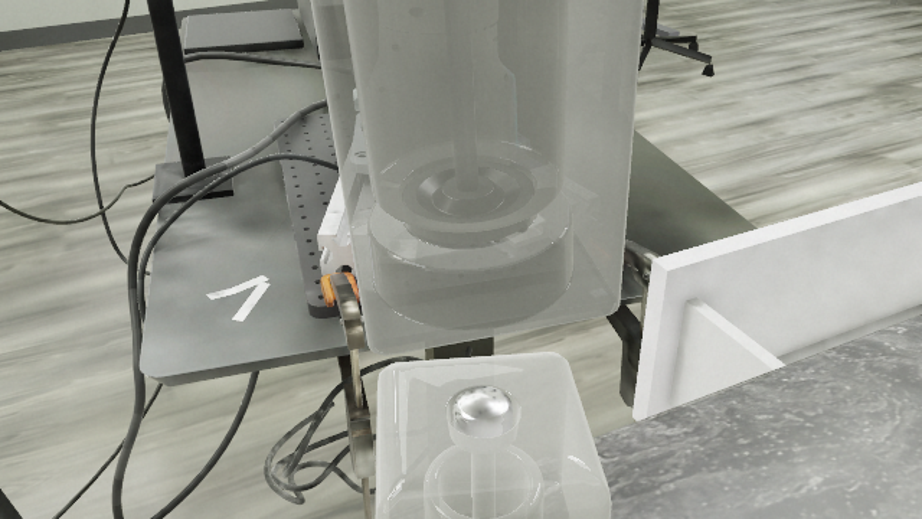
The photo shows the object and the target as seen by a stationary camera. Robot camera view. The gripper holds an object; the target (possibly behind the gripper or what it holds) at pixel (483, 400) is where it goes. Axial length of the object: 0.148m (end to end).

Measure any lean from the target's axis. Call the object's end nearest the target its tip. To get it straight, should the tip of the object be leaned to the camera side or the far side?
Lean it 3° to the camera side.
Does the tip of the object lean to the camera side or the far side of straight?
It leans to the far side, by 3°.
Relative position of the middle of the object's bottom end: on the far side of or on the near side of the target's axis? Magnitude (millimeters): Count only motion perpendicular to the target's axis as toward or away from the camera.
far side, 9.1 mm
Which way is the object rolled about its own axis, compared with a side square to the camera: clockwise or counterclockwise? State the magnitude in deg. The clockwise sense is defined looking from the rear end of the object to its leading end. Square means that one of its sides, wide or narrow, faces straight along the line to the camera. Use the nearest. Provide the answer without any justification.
counterclockwise, 11°
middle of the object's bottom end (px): x=472, y=265
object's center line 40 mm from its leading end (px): x=461, y=78
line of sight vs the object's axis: 55°
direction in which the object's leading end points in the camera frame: [0.06, 0.82, 0.57]
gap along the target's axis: 28.2 mm
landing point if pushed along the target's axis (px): x=474, y=372
